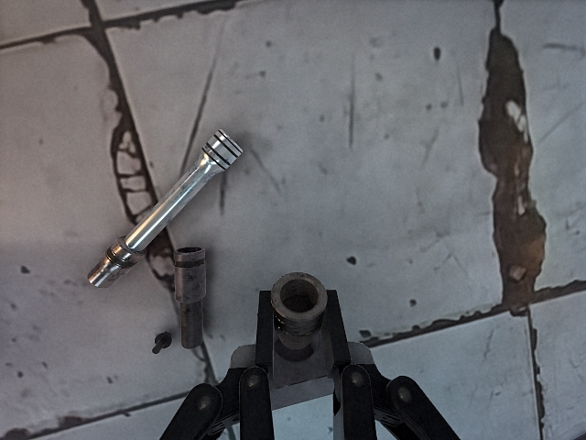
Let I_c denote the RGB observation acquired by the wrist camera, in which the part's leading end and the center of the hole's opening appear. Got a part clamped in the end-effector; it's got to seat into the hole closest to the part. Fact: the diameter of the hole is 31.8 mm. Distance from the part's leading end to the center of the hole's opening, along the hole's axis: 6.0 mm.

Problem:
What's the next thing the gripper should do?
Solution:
Swing the part's tail end 3.2 deg away from the camera, pivoting on its leading end. Then push it straight in.
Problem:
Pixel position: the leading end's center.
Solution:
(295, 331)
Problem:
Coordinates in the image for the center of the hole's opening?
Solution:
(294, 336)
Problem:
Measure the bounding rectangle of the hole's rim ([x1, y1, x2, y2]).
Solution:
[270, 315, 318, 361]
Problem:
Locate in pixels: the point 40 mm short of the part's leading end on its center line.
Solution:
(298, 296)
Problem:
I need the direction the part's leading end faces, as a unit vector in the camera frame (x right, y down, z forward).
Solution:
[-0.04, 0.79, 0.62]
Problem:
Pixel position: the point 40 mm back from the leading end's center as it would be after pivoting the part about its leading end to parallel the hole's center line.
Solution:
(299, 293)
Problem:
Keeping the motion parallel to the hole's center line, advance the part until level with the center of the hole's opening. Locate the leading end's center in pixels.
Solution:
(295, 336)
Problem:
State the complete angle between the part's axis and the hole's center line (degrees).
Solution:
3.2 deg
